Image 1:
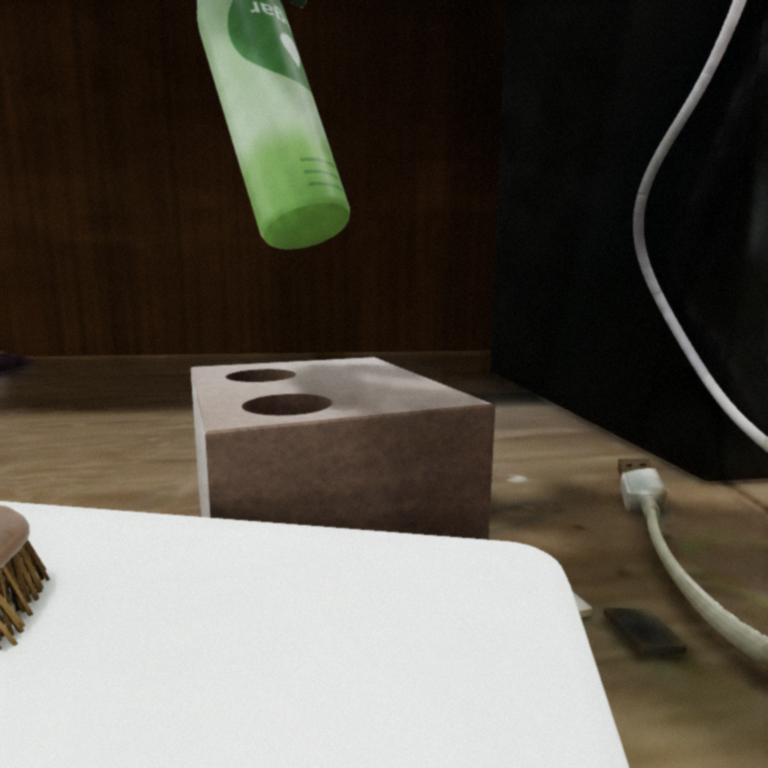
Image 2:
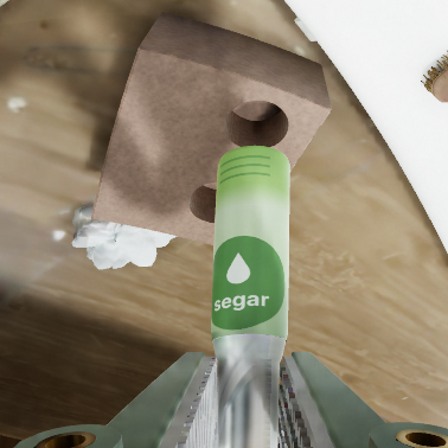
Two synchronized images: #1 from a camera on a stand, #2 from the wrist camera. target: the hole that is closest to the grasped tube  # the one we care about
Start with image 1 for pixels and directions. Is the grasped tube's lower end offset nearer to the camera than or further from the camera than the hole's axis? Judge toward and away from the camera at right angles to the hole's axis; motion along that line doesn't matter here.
Nearer
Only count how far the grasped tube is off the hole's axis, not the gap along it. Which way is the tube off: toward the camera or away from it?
Toward the camera, 7.0 mm.
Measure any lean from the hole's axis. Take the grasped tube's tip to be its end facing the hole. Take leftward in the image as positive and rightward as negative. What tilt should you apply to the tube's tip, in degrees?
15°
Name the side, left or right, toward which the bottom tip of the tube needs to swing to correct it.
left
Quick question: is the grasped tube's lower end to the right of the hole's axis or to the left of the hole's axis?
Right
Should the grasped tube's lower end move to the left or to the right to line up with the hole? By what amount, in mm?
5.4 mm left
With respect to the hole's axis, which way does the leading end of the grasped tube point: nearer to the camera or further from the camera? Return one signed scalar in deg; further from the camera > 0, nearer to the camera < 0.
-21
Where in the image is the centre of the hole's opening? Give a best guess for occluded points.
[288, 403]
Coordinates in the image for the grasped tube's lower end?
[308, 230]
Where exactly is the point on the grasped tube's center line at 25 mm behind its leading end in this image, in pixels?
[274, 123]
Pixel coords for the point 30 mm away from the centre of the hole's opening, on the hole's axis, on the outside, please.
[284, 271]
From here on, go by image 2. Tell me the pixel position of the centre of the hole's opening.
[256, 126]
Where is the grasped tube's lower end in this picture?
[253, 161]
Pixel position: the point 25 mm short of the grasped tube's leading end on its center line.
[253, 239]
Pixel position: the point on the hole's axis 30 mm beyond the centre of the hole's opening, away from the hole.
[255, 170]
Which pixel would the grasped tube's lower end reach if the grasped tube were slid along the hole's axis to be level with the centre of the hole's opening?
[255, 104]
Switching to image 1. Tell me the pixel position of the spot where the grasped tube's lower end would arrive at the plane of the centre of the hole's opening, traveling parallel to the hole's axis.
[312, 410]
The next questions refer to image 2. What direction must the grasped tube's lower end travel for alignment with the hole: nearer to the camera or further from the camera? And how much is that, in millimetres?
8.8 mm further
